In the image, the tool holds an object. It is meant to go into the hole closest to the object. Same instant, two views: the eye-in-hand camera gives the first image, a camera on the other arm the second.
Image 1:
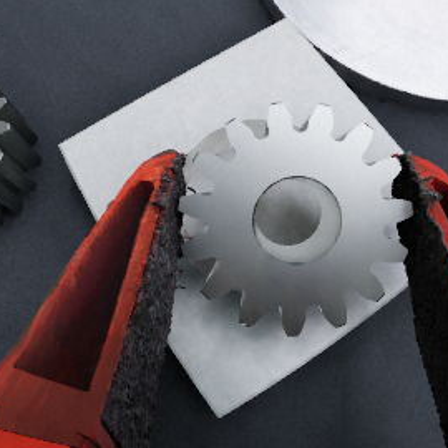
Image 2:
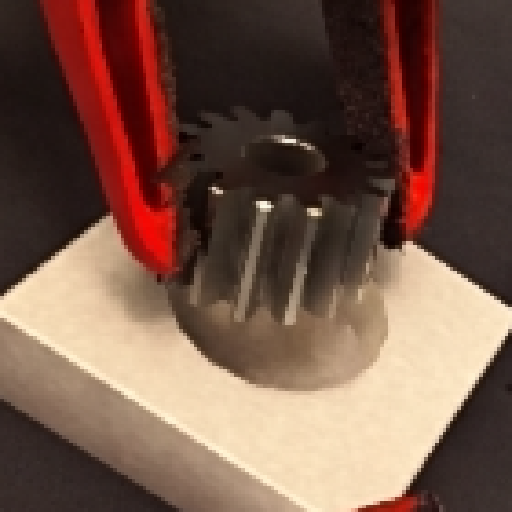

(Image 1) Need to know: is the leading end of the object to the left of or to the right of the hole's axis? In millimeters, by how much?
6.3 mm right

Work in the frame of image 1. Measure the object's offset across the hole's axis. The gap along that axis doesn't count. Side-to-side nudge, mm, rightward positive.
-6.3 mm

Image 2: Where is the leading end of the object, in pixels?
[260, 265]

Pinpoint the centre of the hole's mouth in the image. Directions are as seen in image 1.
[262, 202]

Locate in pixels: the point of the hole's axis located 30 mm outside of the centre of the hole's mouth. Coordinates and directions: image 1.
[264, 155]

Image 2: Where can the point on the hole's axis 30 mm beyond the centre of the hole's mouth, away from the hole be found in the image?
[335, 207]

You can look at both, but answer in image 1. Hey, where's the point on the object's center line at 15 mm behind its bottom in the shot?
[293, 216]

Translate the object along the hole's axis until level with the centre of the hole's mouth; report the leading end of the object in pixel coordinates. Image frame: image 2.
[248, 288]

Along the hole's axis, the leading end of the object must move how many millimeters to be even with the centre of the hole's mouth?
7.4 mm

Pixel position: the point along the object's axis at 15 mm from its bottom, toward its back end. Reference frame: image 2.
[274, 201]

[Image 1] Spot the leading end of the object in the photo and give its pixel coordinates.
[287, 212]

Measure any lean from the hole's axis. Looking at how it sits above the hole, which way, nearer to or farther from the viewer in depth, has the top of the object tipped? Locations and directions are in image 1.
Toward the viewer

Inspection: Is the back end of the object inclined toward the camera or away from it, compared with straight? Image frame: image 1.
The back end is inclined 19° toward the camera.

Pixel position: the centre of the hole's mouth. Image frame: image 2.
[282, 302]

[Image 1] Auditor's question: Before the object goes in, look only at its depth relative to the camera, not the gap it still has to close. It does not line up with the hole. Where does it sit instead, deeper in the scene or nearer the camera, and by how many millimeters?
Nearer the camera, 3.7 mm

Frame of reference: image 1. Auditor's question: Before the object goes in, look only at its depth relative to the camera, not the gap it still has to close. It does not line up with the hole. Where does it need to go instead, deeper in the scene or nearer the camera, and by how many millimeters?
Deeper in the scene, 3.7 mm

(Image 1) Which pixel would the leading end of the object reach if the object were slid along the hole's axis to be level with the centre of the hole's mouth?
[285, 220]
